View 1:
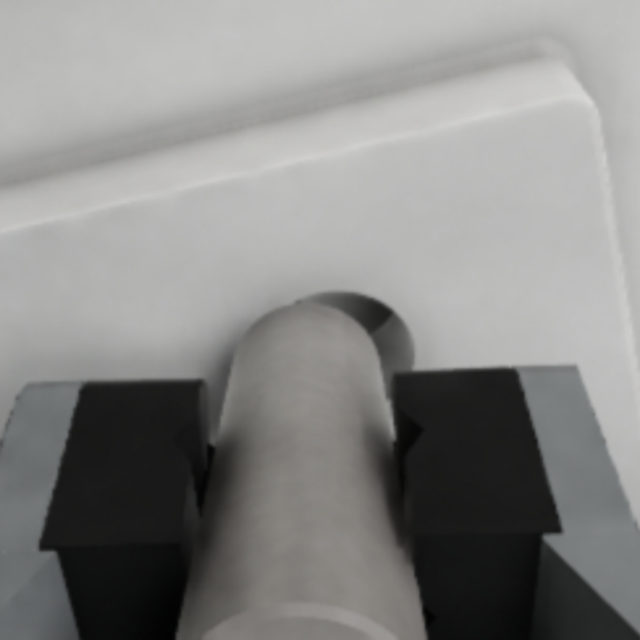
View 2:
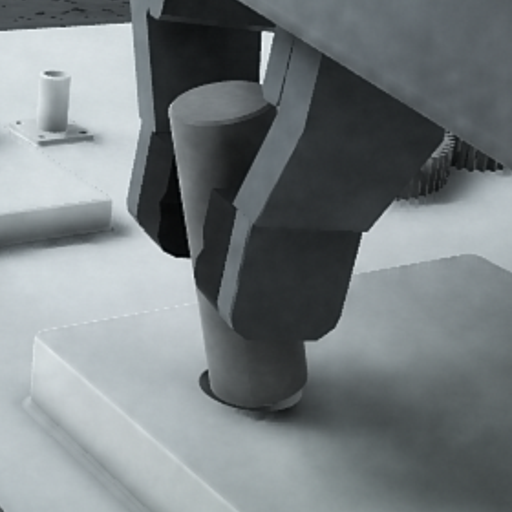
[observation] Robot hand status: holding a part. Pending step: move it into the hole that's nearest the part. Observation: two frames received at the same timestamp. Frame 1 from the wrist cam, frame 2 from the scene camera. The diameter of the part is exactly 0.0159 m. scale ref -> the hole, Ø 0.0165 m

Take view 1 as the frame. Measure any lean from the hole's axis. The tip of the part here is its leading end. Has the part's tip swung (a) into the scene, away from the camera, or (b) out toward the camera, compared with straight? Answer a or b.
a
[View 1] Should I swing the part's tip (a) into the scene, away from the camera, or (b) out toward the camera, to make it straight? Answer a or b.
b
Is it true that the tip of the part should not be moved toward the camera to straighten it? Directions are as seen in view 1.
No
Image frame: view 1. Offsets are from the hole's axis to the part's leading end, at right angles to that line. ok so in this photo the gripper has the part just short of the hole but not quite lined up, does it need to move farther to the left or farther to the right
farther to the right
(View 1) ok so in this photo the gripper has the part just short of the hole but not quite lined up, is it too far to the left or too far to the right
too far to the left
